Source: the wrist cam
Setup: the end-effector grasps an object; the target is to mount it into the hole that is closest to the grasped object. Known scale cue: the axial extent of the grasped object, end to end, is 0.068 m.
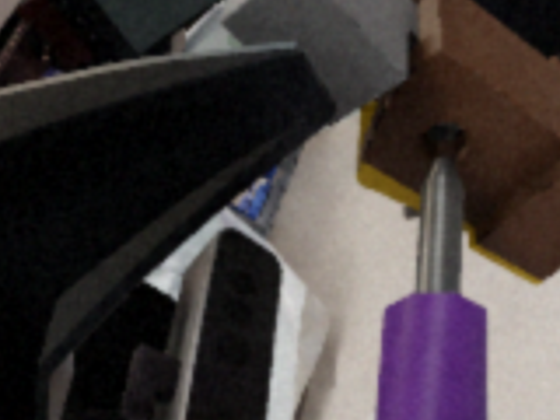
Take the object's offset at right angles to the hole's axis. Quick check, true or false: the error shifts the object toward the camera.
False
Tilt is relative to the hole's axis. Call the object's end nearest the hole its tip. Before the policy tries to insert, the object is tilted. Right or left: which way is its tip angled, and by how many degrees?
Right, 5 degrees
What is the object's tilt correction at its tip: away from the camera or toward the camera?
The tip needs 7° away from the camera.
